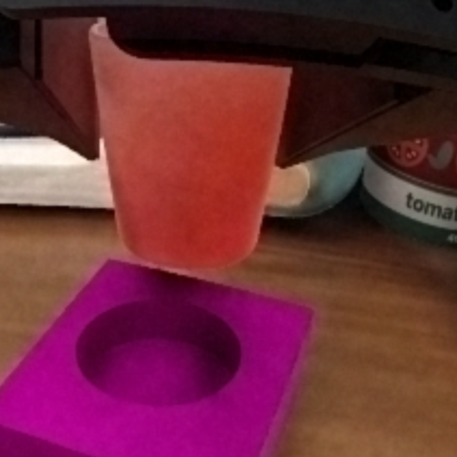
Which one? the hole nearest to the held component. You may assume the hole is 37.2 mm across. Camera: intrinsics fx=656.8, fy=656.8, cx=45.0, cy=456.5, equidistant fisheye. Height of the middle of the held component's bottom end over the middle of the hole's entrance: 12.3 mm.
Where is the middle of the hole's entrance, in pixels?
(158, 347)

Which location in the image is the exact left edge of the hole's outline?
(75, 344)

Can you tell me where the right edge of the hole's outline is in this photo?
(241, 351)

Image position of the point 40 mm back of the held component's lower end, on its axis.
(190, 80)

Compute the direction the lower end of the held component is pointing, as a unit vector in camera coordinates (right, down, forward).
[0.09, 0.69, 0.72]

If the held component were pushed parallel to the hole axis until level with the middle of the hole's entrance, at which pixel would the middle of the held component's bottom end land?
(186, 282)

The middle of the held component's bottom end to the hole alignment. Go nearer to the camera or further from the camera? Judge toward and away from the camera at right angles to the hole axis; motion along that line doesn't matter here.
Nearer

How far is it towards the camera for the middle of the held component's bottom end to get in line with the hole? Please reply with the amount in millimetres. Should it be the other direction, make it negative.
26.5

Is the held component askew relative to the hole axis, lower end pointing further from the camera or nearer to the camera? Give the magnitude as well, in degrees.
Nearer, 2°

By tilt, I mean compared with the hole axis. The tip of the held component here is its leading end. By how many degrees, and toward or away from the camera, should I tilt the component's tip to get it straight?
2 degrees, away from the camera.

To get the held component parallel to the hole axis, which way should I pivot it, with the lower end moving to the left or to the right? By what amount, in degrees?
Right, 1°
